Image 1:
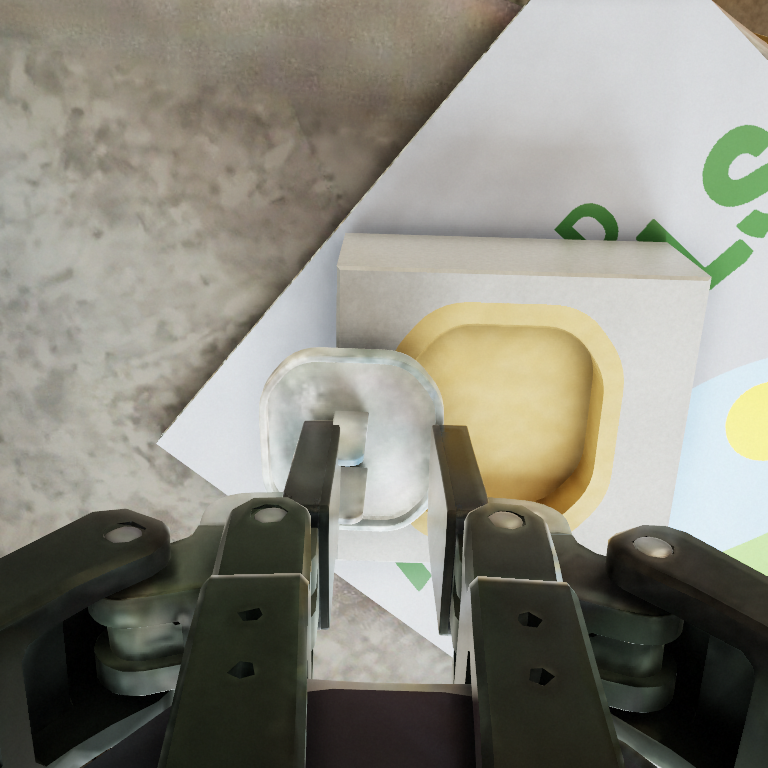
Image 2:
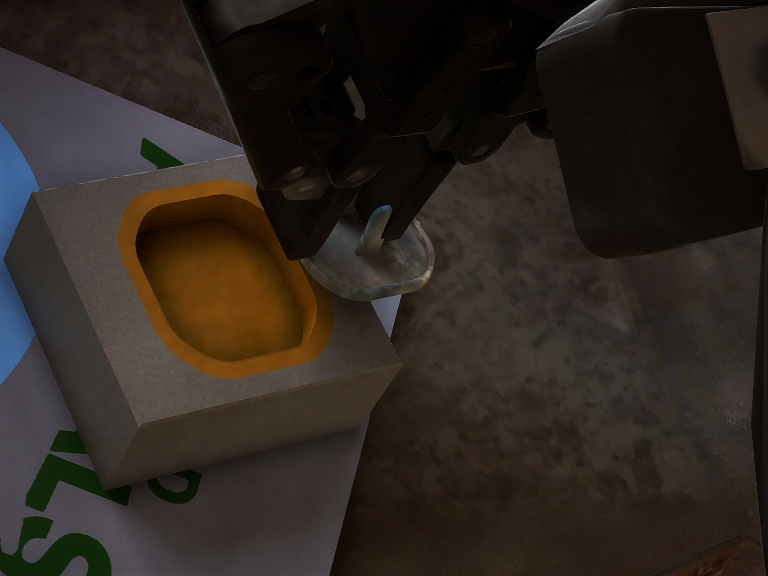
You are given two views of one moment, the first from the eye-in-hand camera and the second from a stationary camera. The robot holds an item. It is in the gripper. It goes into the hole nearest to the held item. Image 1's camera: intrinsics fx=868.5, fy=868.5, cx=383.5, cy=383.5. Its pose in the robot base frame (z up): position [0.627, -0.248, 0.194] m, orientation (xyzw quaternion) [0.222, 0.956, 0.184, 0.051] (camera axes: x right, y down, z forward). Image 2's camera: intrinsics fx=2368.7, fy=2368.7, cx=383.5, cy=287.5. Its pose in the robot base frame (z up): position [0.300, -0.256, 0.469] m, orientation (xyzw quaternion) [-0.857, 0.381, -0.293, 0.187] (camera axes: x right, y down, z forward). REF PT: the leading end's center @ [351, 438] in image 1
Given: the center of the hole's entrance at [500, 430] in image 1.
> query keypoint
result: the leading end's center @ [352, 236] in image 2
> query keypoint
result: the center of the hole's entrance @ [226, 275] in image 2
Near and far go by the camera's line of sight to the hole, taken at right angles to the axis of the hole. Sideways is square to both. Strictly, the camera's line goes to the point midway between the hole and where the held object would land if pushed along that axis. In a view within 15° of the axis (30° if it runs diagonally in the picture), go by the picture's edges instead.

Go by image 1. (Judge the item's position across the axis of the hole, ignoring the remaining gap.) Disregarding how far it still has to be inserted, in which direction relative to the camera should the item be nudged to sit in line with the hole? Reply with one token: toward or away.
away

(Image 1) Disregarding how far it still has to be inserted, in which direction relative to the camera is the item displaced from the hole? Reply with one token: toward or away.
toward

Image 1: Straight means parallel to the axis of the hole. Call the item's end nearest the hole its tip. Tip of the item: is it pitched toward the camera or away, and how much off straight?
Toward, 8°

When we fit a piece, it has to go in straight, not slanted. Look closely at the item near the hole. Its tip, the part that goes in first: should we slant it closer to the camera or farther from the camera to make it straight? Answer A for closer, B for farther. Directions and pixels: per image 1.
B

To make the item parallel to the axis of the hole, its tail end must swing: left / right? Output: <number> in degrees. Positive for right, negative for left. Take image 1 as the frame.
2
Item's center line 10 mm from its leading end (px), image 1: [348, 469]
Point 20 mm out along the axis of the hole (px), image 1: [513, 477]
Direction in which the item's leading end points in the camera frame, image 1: [0.03, -0.50, 0.87]
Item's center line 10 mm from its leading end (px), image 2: [364, 208]
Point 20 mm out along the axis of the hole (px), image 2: [253, 228]
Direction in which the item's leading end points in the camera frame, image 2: [-0.31, 0.66, 0.69]
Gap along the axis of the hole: 10.6 mm
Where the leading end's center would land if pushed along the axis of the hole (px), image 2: [336, 261]
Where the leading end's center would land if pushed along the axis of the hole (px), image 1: [354, 415]

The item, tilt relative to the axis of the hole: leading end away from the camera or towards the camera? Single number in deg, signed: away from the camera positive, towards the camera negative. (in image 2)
-6

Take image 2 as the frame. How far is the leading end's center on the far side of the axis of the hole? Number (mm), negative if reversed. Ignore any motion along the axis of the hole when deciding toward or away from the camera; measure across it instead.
21.2

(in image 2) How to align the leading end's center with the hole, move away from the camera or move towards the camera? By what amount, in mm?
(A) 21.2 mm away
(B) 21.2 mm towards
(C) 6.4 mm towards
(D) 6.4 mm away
B
